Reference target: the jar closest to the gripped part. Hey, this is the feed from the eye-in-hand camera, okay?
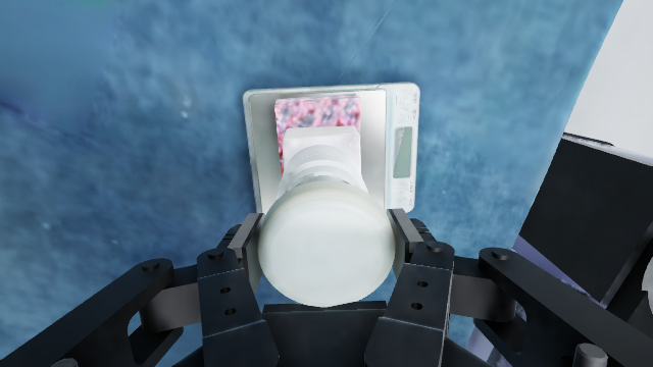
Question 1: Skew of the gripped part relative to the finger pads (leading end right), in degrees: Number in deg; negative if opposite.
0

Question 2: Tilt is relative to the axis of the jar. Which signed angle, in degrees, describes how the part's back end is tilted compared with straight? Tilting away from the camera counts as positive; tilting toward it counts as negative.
+5°

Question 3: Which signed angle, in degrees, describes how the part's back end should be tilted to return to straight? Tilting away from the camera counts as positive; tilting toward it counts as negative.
-5°

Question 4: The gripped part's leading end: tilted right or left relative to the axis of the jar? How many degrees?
right, 2 degrees
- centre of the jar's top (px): (323, 213)
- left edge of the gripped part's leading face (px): (261, 243)
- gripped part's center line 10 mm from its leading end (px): (326, 253)
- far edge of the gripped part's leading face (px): (330, 289)
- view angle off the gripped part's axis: 34 degrees
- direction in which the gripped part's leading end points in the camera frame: [-0.01, -0.42, 0.91]
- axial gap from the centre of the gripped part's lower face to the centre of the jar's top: 26.2 mm
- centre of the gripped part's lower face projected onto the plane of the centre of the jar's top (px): (324, 213)
